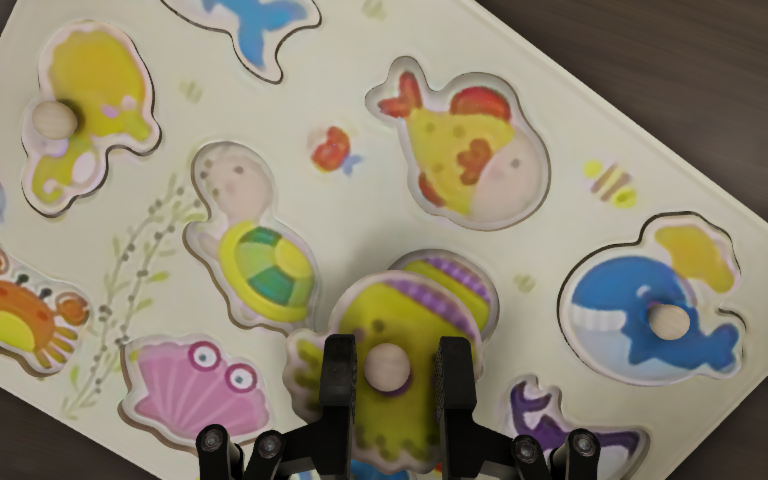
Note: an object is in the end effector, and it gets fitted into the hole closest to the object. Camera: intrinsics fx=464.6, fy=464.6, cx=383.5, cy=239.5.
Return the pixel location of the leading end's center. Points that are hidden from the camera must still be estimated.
(385, 372)

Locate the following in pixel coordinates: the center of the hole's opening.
(423, 326)

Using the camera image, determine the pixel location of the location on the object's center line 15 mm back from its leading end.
(386, 380)

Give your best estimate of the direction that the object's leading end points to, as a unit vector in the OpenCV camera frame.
[0.00, 0.13, 0.99]

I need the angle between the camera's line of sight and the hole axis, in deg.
24°

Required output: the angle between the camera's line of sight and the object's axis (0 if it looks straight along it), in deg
8°

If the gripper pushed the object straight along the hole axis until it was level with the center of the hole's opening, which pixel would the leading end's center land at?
(387, 319)

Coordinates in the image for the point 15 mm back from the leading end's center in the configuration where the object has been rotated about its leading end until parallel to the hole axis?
(385, 400)

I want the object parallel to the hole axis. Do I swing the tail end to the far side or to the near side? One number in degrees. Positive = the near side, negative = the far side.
-21

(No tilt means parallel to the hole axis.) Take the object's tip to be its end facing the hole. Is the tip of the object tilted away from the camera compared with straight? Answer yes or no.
yes

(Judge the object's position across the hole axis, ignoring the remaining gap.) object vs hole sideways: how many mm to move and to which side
13.7 mm, right

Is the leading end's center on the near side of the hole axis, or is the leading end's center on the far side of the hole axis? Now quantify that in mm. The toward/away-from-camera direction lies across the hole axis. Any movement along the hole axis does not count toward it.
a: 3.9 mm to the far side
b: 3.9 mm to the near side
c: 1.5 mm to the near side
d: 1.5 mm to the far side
b

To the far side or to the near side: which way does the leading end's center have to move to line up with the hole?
Far side
